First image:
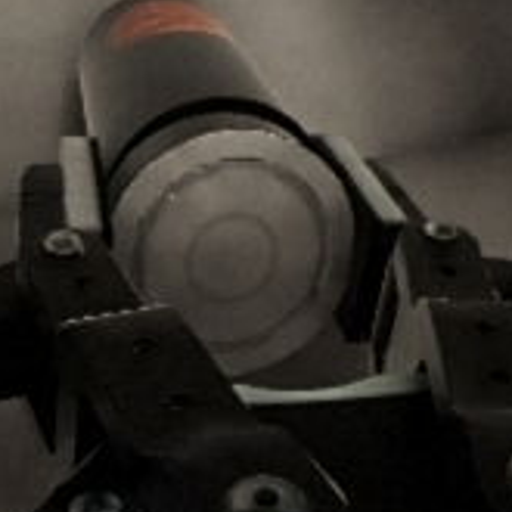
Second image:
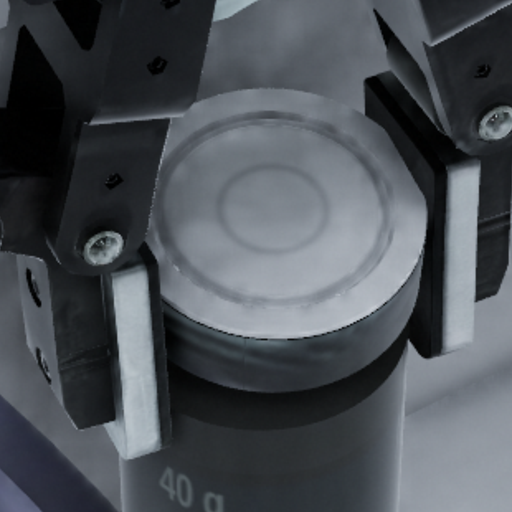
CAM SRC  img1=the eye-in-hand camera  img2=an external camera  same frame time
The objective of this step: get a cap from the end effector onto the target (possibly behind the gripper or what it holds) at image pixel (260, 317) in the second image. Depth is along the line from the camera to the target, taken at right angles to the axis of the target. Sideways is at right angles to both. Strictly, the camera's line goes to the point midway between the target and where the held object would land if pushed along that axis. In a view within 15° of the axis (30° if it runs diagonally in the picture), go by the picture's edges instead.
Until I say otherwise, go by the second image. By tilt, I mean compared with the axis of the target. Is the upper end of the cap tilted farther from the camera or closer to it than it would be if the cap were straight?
closer
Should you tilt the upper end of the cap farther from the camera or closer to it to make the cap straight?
farther
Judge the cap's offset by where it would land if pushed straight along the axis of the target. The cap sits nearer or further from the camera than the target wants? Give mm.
Further, 1 mm.
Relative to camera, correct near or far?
Near
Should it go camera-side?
Yes.
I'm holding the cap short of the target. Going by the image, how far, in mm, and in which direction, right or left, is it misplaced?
1 mm, right
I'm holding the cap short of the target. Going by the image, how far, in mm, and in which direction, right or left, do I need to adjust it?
1 mm, left
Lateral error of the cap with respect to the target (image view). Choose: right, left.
Right
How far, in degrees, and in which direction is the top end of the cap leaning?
2° to the right
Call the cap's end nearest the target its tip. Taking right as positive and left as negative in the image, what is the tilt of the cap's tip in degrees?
-2°
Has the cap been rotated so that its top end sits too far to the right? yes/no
yes
